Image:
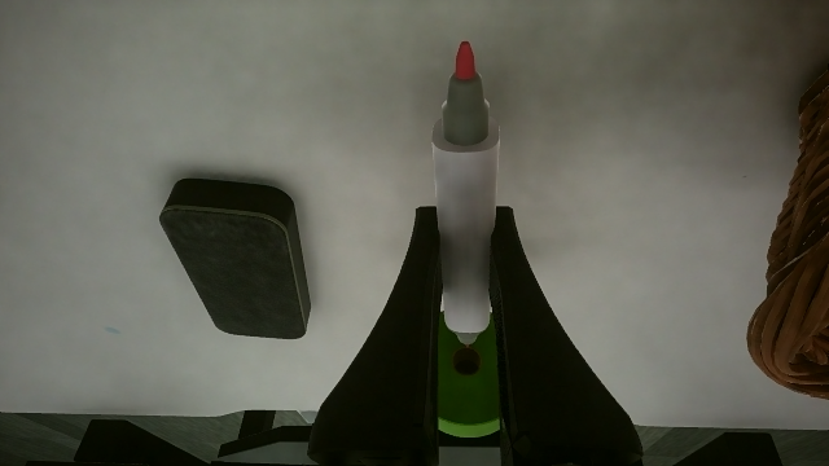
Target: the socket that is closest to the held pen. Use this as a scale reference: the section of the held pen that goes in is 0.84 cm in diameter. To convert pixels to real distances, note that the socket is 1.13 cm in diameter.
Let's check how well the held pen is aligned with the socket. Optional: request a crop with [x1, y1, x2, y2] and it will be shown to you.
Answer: [400, 270, 530, 400]
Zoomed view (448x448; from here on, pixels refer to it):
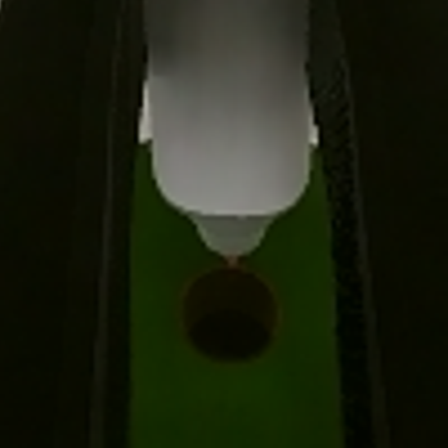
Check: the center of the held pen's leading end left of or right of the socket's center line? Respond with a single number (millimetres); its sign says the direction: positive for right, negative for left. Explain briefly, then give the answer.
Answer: Leading end at (232, 264), socket at (229, 313)
Gap along the axis ≈ 9.4 mm
Pushed straight in, it lands at (231, 297)
Its miss has a component of 2.5 px right
Scale that way ≈ 8.46 px/mm
Offset = 2.5 / 8.46 = 0.3 mm
So: 0.3
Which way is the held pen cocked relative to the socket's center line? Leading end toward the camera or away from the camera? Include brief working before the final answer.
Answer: If it were straight, the held pen would be seen about 24° from end-on
It's seen about 30° from end-on
Its rear end leans 30 - 24 = 6° away from the camera, so its leading end points toward the camera
So: toward
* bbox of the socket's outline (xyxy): [181, 268, 277, 359]
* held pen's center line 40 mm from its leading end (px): (230, 52)
